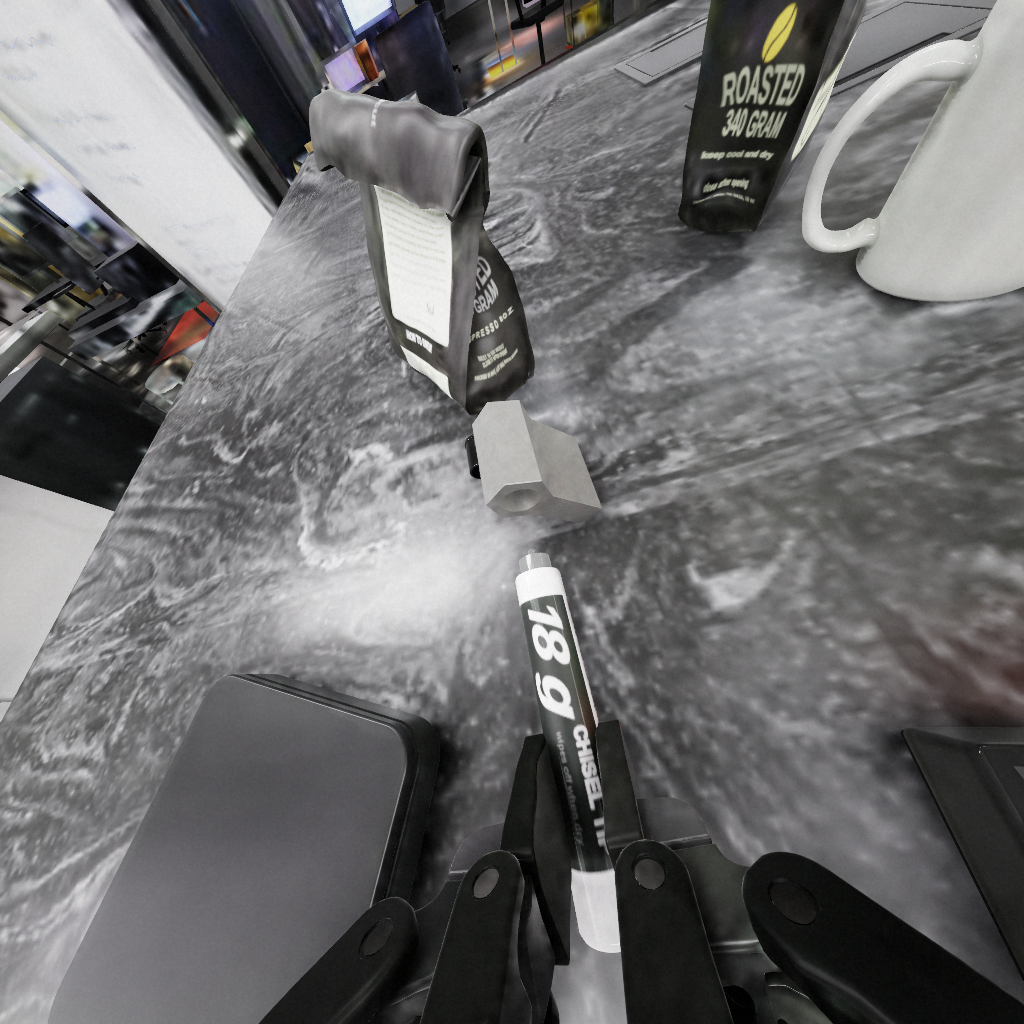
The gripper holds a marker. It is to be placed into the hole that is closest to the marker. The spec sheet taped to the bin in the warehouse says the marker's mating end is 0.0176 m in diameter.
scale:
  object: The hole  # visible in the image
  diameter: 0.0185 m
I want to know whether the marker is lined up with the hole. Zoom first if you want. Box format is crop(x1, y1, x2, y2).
crop(410, 430, 710, 730)
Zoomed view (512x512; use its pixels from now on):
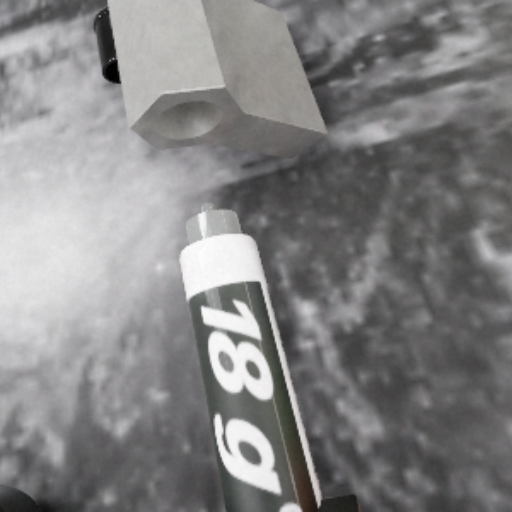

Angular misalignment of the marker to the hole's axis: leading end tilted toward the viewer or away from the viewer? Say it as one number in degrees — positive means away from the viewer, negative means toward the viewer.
0

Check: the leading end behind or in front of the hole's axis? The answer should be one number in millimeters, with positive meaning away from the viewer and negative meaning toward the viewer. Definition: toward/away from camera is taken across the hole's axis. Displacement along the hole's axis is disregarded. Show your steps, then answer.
Leading end at (207, 203), hole at (188, 121)
Gap along the axis ≈ 26.5 mm
Pushed straight in, it lands at (186, 111)
Its miss has a component of 9.8 px toward the viewer
Scale that way ≈ 2.0 px/mm
Offset = 9.8 / 2.0 = 4.9 mm
Final answer: -4.9

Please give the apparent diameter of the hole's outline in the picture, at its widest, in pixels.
69

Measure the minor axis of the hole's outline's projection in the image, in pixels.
36
